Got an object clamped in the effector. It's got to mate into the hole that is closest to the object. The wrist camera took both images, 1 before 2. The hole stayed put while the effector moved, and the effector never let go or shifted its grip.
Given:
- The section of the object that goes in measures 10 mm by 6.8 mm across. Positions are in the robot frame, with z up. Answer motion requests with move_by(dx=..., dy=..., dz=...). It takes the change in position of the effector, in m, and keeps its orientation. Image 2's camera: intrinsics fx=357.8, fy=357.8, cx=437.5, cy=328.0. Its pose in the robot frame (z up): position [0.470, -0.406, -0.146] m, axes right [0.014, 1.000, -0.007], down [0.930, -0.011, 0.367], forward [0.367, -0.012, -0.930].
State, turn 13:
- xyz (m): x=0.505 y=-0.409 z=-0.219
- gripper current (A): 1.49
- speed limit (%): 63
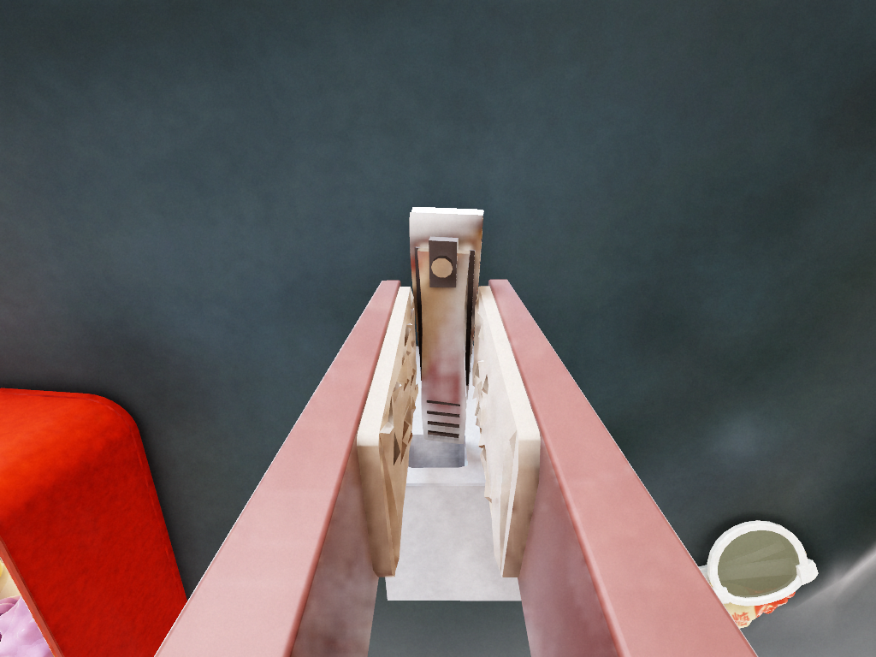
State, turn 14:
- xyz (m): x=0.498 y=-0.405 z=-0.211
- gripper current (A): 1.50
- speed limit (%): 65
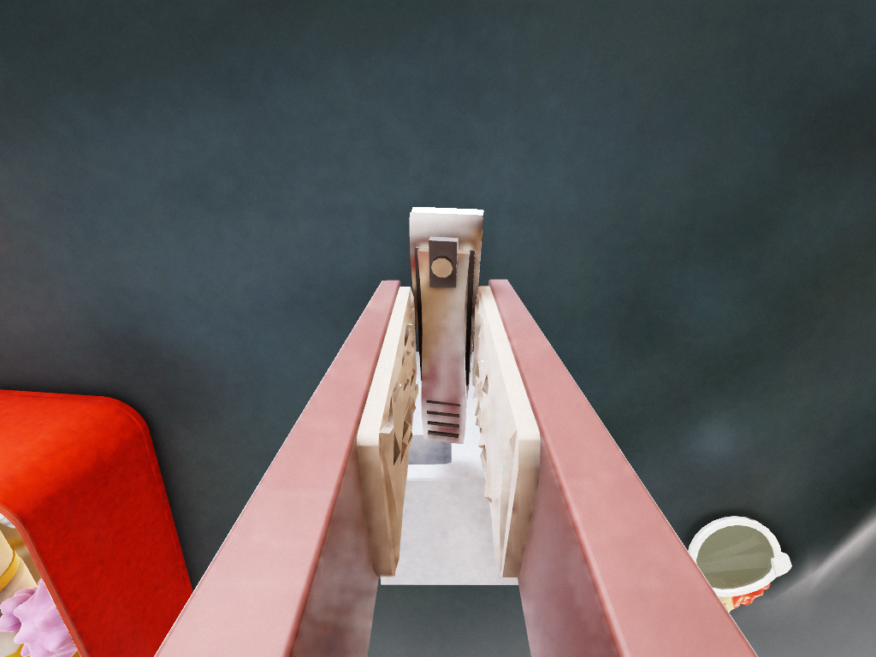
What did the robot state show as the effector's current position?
x=0.498 y=-0.405 z=-0.211
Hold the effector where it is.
move_by(dx=0.000, dy=0.000, dz=0.000)
